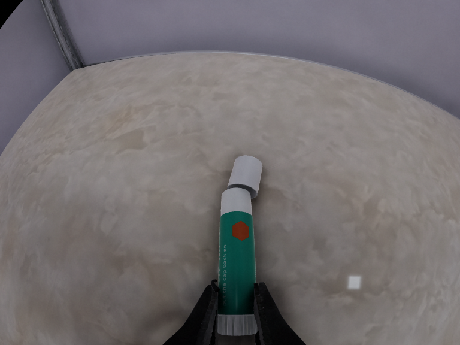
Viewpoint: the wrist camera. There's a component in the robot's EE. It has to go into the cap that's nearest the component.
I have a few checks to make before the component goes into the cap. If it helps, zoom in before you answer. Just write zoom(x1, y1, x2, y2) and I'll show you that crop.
zoom(120, 140, 300, 320)
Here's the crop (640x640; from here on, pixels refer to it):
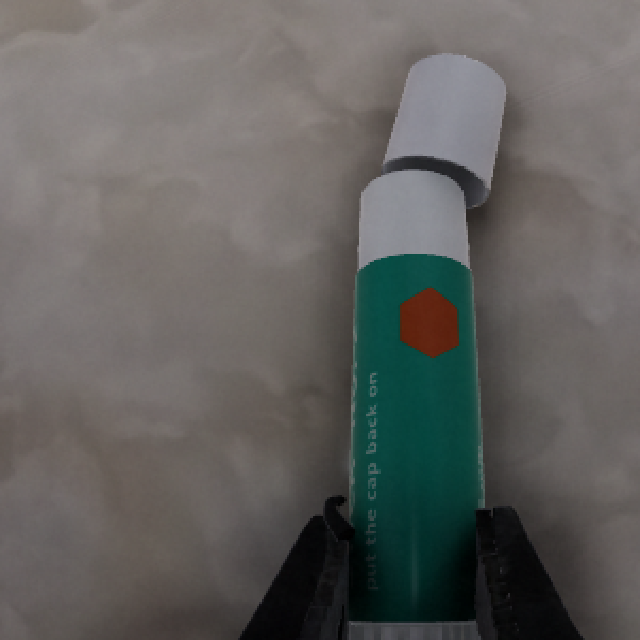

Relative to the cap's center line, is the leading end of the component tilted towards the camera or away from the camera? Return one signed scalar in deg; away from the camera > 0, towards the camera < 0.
8.0

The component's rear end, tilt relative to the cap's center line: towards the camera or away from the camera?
towards

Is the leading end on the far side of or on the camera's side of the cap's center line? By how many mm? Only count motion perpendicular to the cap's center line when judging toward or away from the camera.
far side, 1 mm

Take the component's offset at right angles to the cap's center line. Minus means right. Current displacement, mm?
3 mm

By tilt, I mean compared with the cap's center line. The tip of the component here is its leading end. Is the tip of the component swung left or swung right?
It's swung left.
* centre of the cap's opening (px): (434, 184)
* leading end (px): (412, 197)
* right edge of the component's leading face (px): (463, 200)
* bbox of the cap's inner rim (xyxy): [384, 156, 486, 208]
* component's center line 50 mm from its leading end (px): (416, 491)
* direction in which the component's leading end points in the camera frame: [0.00, -0.77, 0.63]
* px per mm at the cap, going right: 5.7
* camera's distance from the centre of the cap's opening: 12.4 cm
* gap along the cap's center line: 3 mm
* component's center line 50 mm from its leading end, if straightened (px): (338, 485)
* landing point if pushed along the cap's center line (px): (416, 181)
